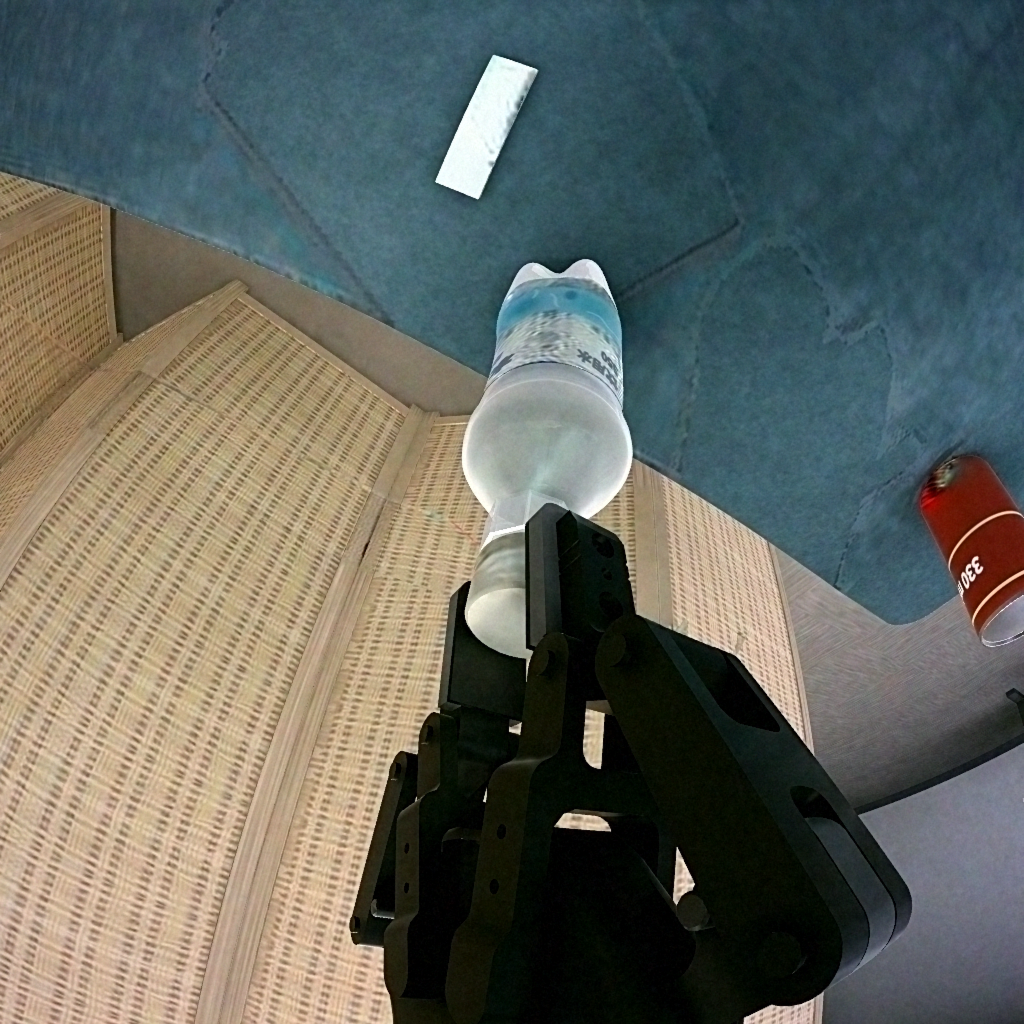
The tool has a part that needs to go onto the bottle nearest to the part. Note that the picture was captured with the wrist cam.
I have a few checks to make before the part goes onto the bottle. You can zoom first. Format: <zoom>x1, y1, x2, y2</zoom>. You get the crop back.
<zoom>440, 460, 630, 650</zoom>
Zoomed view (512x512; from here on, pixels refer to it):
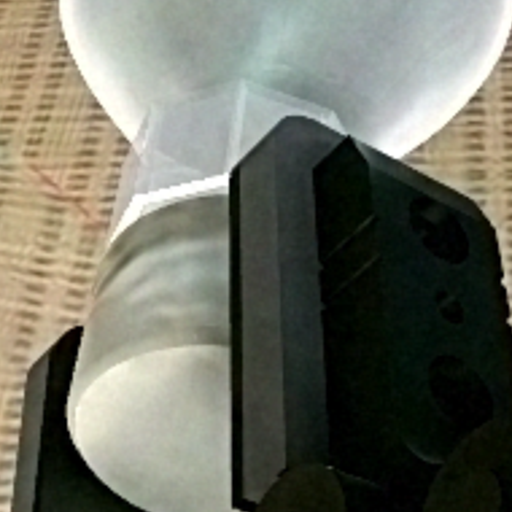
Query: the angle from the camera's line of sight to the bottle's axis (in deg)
50.5
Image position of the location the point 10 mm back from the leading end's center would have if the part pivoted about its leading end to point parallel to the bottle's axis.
(241, 395)
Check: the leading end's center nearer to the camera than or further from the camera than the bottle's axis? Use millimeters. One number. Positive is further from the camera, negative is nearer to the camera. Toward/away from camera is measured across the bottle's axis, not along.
0.9
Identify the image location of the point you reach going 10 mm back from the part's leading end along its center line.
(239, 390)
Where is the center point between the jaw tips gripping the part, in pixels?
(232, 329)
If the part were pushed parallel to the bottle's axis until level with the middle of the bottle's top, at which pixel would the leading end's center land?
(256, 272)
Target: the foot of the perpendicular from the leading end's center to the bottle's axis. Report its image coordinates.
(227, 303)
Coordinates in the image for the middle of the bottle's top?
(232, 264)
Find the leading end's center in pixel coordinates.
(251, 312)
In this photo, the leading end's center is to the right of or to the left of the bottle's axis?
Right
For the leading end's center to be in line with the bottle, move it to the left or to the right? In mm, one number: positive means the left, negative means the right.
2.5
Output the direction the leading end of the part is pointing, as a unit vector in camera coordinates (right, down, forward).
[0.14, -0.65, 0.75]
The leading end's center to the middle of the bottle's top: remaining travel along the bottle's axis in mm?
5.1 mm
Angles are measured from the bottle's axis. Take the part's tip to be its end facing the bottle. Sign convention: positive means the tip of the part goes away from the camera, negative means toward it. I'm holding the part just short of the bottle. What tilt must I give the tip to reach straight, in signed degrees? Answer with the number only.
-4.4
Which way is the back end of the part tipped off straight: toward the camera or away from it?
The back end is tipped toward the camera.
